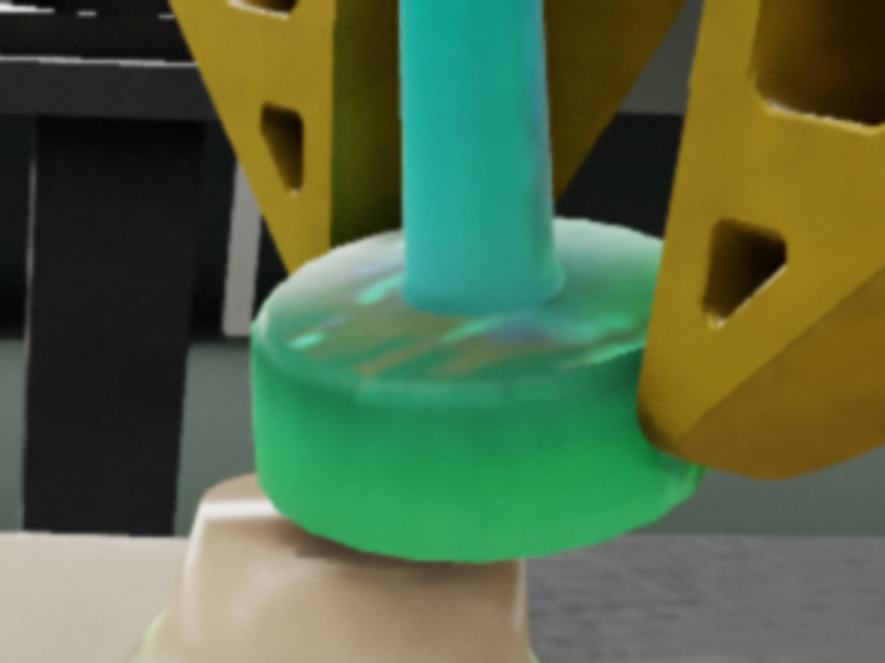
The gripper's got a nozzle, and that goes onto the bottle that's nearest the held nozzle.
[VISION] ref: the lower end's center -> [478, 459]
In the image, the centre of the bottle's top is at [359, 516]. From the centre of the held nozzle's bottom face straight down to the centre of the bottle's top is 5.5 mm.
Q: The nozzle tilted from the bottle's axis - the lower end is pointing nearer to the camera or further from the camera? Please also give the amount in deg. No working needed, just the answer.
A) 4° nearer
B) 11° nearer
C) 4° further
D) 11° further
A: D
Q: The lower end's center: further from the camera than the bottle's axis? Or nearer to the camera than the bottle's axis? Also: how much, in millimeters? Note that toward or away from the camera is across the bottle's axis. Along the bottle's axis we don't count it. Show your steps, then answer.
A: Lower end at [478, 459], bottle at [359, 516]
Gap along the axis ≈ 5.5 mm
Pushed straight on, it lands at [467, 533]
Its miss has a component of 5.4 px nearer to the camera
Scale that way ≈ 4.25 px/mm
Offset = 5.4 / 4.25 = 1.3 mm
Answer: 1.3 mm nearer
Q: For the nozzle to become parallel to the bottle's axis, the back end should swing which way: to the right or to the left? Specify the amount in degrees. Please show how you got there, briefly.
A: Lower end at [478, 459]
20 mm back along its center line: [481, 180]
If it were straight, that would be at [524, 166]
The difference has a component of 42.1 px to the left
At about 15.43 px/mm, that's 42.1 / 15.43 = 2.7 mm
Its back end leans asin(2.7 / 20) = 8° that way, so its lower end points to the right
Answer: 8° right
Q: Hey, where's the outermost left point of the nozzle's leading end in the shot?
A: [257, 464]
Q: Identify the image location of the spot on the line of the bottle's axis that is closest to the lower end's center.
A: [369, 443]
